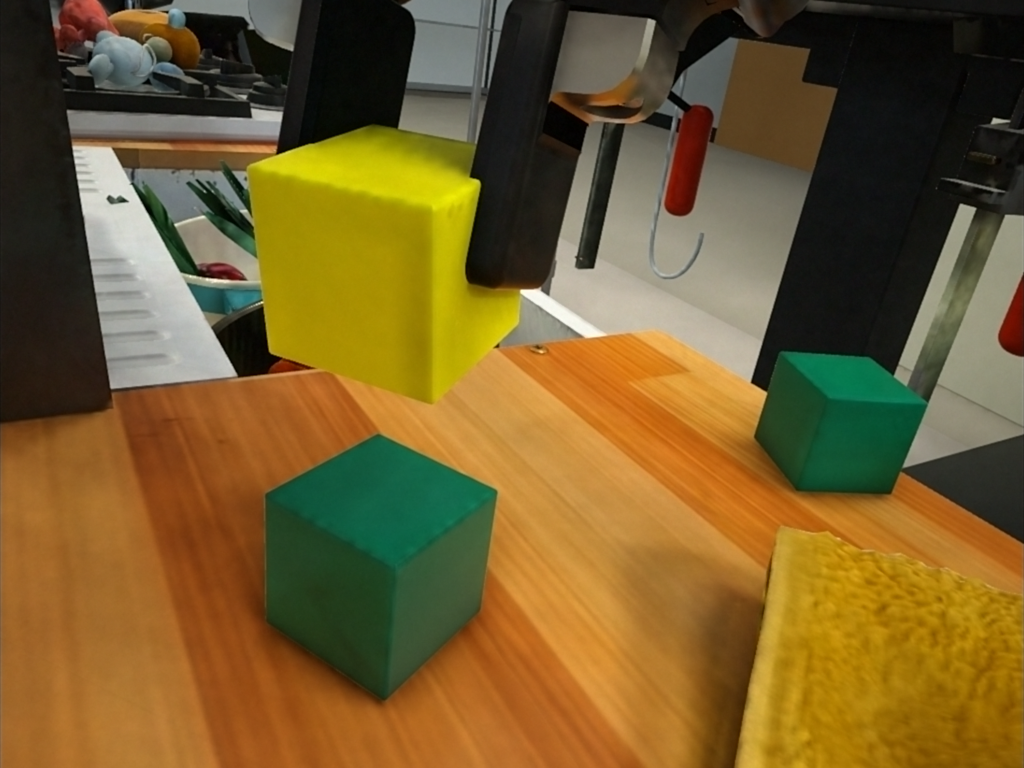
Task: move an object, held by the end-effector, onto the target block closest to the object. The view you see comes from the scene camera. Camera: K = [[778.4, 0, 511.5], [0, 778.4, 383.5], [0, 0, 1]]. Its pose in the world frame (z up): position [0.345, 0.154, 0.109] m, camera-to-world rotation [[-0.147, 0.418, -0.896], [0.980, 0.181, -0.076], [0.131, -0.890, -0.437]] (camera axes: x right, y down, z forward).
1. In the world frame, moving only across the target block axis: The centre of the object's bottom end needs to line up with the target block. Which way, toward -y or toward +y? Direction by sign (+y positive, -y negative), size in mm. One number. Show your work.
Move to the right ≈ -0.6 mm, along [-0.25, 0.97, 0.00]
Move away from the viewer ≈ -1.8 mm, along [-0.97, -0.25, 0.00]
y: -0.6 × 0.97 + -1.8 × -0.25 = -0.1 mm
=> -0.1
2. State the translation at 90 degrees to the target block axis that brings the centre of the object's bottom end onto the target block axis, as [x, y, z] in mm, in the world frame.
[1.9, -0.1, 0.0]
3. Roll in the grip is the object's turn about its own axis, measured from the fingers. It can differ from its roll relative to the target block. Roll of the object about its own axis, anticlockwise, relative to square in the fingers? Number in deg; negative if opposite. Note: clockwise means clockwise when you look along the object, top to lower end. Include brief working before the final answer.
Across its lower end, its midline runs from (325,317) to (480,362)
Square in the fingers, that would run from (327,316) to (479,363)
So it's rolled about 2° anticlockwise
=> 2
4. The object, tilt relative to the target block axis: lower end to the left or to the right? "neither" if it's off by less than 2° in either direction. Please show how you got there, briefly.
Lower end at (400,339)
20 mm back along its center line: (397,220)
If it were straight, that would be at (409,217)
The difference has a component of 11.3 px to the left
At about 6.78 px/mm, that's 11.3 / 6.78 = 1.7 mm
Its top leans asin(1.7 / 20) = 5° that way, so its lower end points to the right
=> Right
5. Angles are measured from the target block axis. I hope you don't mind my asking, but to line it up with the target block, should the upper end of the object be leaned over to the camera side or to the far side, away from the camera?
Far side
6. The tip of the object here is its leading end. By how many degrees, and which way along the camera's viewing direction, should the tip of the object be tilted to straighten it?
5° toward the camera
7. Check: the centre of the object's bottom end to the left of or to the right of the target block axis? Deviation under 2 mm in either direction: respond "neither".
neither
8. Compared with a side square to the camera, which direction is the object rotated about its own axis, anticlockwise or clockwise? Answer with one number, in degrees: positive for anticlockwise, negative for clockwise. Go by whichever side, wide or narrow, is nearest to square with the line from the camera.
-33
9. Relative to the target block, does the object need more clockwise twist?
Yes.
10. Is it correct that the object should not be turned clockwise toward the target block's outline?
No
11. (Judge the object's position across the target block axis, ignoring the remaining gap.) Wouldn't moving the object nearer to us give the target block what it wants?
Yes
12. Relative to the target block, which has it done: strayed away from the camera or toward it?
away
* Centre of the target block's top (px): (385,490)
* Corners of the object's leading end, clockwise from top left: (267,354), (374,285), (519,324), (433,407)
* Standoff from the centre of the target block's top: 28.3 mm
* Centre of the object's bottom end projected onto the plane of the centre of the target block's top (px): (389,484)
